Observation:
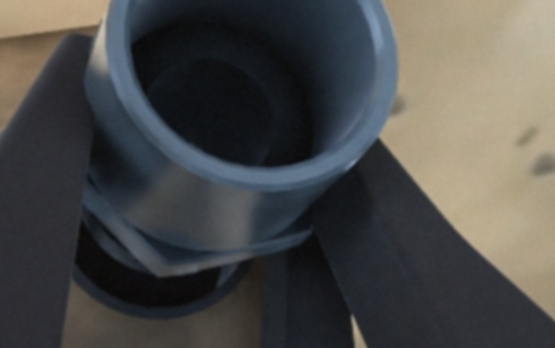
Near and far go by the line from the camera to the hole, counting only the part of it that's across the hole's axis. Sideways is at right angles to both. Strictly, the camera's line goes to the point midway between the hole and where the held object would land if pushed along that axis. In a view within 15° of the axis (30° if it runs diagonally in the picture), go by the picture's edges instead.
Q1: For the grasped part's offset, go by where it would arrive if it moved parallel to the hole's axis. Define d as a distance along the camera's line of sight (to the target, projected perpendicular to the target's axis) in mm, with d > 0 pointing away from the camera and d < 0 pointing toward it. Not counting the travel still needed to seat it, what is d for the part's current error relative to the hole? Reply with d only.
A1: 2
